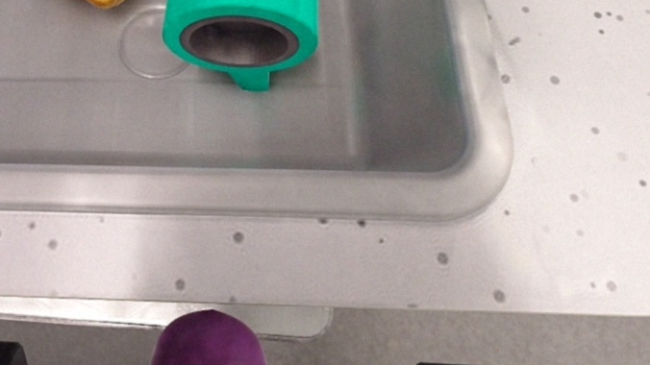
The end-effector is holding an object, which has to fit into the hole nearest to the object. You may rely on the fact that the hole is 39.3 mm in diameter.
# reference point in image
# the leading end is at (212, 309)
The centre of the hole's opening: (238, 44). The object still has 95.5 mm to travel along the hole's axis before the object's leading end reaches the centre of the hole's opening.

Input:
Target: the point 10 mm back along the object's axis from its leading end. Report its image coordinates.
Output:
(210, 343)

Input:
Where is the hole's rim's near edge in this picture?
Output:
(240, 21)

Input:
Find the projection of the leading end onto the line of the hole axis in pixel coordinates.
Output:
(219, 309)

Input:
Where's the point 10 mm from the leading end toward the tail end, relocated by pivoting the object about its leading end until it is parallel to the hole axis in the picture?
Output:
(210, 343)

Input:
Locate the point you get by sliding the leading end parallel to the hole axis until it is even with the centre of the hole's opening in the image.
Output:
(232, 43)

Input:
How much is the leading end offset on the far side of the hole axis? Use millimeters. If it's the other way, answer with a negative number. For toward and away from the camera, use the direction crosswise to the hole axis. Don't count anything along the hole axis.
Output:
-0.7

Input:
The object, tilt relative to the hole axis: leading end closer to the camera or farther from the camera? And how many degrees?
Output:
0°
